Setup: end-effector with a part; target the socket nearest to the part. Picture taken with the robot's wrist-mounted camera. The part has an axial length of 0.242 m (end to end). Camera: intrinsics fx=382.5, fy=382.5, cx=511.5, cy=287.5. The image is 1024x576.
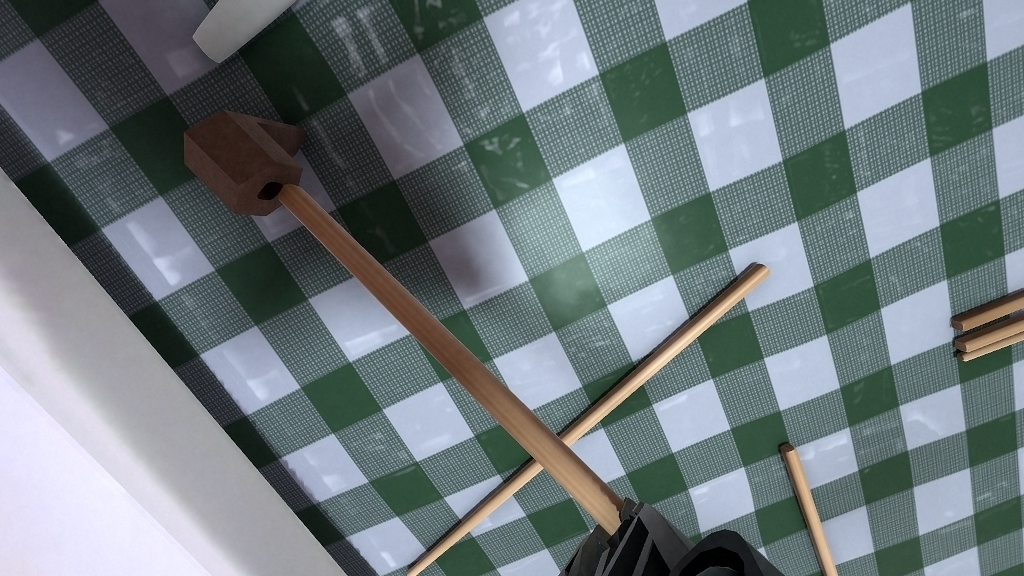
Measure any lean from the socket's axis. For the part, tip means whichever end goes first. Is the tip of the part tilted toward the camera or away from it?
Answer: away
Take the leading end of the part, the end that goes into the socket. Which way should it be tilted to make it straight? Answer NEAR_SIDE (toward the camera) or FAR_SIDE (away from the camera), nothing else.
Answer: NEAR_SIDE
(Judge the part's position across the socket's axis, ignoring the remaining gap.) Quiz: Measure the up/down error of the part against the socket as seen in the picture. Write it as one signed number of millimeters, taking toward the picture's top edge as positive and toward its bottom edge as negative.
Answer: +3.4 mm
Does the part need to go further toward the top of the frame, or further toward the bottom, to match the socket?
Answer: Further toward the bottom
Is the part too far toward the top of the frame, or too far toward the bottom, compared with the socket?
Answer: Too far toward the top
